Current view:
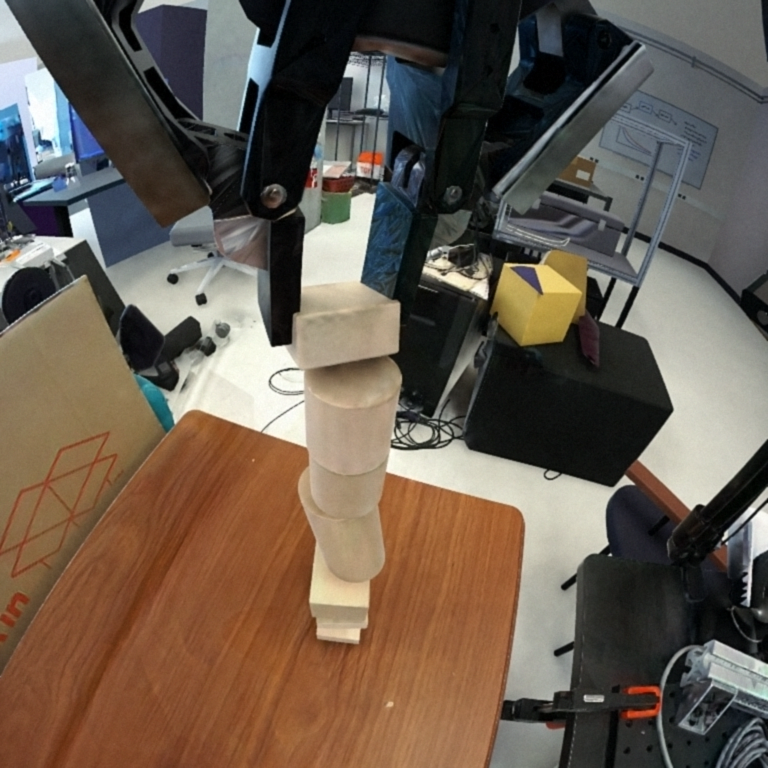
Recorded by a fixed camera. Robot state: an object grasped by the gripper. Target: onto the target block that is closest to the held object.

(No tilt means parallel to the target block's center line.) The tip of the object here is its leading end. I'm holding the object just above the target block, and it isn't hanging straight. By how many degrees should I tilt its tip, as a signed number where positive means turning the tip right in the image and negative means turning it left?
-5°

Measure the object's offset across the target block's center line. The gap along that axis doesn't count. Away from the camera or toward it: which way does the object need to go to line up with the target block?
toward

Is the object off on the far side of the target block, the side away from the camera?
Yes

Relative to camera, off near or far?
Far

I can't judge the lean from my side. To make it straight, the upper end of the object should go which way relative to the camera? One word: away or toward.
toward

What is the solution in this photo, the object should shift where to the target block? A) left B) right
B

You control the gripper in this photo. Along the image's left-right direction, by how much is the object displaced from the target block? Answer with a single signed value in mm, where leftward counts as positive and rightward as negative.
+5.9 mm
